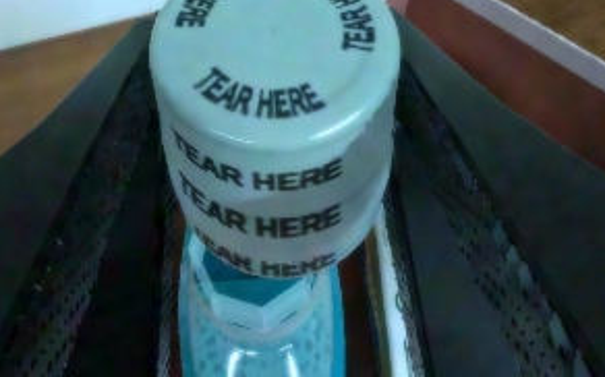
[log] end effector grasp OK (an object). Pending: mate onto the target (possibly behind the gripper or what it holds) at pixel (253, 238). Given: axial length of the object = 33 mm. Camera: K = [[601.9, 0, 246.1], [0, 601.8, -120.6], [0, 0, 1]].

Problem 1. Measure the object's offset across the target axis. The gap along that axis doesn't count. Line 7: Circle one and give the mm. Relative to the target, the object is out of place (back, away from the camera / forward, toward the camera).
Forward, toward the camera, 3.9 mm
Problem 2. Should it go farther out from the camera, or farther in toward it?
Farther out from the camera, 3.9 mm.
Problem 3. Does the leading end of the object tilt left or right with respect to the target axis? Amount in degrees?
Right, 0.1°
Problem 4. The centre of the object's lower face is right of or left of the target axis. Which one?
Right
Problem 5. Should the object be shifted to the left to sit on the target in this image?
Yes
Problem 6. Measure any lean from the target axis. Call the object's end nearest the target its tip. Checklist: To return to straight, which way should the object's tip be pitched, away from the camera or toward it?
The tip should be pitched 4.2° away from the camera.
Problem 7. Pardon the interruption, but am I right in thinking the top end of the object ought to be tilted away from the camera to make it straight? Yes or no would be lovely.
No
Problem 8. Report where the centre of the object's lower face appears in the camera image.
(279, 167)
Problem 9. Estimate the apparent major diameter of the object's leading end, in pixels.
207 px
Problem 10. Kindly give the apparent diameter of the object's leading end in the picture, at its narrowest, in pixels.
201 px
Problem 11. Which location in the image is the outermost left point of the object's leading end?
(177, 175)
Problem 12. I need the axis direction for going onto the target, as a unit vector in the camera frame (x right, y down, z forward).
[0.05, 0.76, 0.64]
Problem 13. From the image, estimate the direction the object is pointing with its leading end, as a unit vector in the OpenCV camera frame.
[0.06, 0.81, 0.59]
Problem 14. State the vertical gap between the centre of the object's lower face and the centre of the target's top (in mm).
39.1 mm
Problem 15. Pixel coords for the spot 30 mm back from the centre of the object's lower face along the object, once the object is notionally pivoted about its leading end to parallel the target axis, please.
(275, 56)
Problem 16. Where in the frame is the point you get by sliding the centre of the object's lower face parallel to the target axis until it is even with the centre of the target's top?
(282, 257)
